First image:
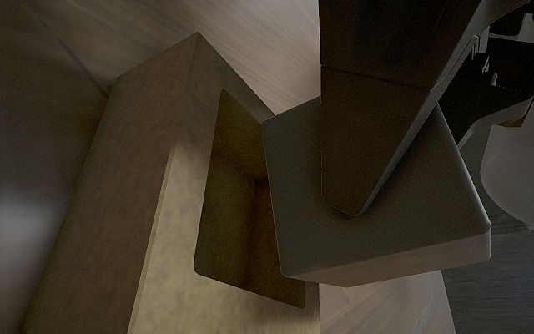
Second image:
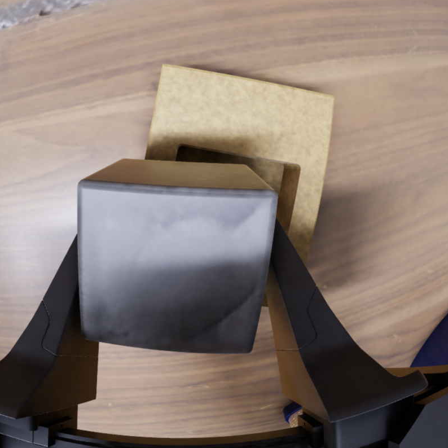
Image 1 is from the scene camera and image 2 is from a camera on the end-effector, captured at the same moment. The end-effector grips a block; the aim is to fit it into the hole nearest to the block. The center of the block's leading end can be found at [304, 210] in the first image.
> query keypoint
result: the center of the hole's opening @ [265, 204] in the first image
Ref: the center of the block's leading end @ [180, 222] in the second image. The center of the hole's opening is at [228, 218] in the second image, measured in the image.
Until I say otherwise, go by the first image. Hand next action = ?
Swing the block's back end 6° toward the bottom of the picture and 3° to the near side, pivoting on its leading end. Roll it 8° clockwise, as seen from its back end. Move the block 4.8 mm toward the top of the picture and 20.9 mm to the near side. Then push it straight in.
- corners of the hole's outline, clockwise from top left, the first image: [221, 85], [304, 168], [305, 310], [191, 272]
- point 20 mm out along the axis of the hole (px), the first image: [321, 192]
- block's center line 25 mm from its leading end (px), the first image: [368, 190]
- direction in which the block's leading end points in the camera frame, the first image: [-0.85, 0.33, 0.41]
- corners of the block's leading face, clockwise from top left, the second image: [120, 157], [247, 164], [235, 280], [118, 271]
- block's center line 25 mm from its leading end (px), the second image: [176, 244]
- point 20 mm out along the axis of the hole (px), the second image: [235, 227]
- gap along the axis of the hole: 3.7 mm
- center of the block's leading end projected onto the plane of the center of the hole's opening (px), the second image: [180, 221]
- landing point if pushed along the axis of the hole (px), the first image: [295, 212]

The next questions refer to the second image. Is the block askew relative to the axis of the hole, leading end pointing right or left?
right

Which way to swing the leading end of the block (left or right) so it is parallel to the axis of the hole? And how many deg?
2° left
